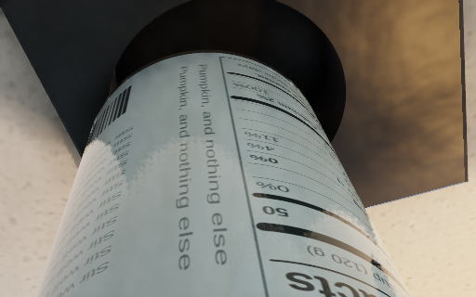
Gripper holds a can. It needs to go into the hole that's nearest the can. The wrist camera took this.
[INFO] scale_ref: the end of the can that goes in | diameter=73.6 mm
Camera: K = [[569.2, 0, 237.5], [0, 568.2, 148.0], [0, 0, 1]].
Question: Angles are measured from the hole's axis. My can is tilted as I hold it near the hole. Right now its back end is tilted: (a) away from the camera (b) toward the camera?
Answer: b
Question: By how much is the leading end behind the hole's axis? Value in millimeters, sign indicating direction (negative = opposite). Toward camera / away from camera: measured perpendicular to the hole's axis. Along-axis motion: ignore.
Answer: +13
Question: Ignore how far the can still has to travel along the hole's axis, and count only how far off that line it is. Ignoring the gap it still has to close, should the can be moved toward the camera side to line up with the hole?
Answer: Yes
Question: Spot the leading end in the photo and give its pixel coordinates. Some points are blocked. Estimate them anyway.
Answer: x=207, y=162
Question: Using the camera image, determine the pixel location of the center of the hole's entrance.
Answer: x=229, y=109
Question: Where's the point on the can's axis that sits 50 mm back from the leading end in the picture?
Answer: x=215, y=261
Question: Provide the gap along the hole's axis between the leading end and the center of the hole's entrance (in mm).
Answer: 9 mm
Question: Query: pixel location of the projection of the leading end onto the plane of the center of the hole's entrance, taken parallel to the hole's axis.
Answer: x=205, y=146
